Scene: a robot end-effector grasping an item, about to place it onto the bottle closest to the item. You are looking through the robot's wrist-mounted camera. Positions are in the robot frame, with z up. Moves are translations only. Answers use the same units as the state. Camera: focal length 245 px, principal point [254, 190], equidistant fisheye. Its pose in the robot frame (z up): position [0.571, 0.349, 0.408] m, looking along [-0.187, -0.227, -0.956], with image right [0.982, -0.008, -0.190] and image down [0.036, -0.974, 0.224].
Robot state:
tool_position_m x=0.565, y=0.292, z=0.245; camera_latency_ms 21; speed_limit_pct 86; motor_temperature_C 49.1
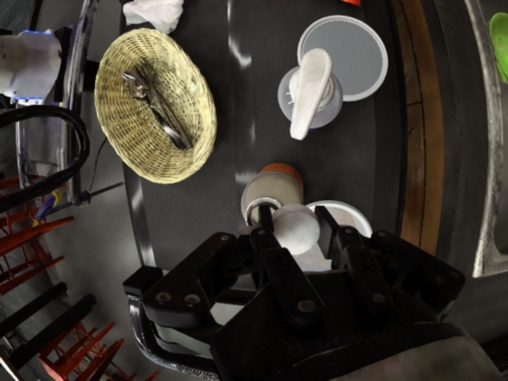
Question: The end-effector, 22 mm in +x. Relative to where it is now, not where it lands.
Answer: x=0.022, y=0.000, z=0.000
